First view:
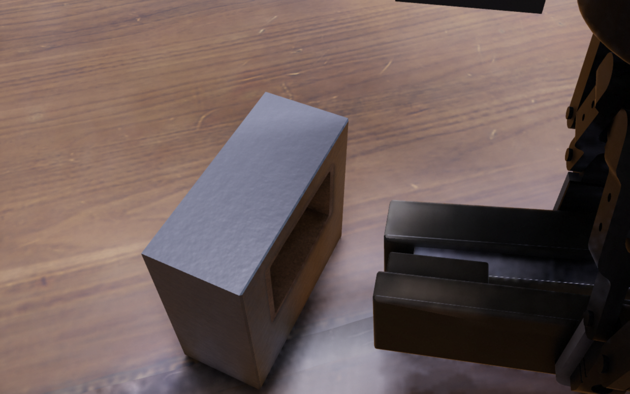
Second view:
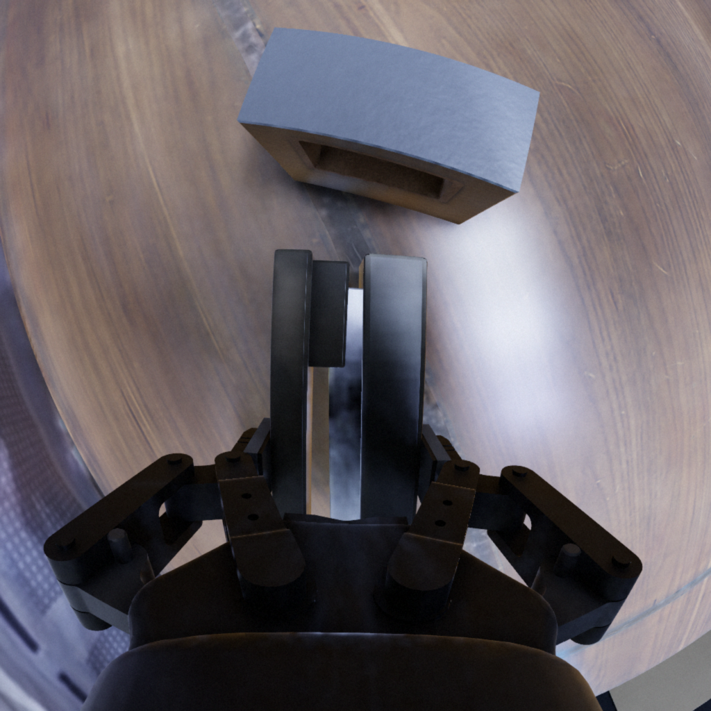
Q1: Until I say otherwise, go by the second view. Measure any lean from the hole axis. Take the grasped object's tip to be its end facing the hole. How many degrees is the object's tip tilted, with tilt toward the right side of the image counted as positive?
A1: -13°
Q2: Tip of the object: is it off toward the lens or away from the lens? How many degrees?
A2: Away from the lens, 7°
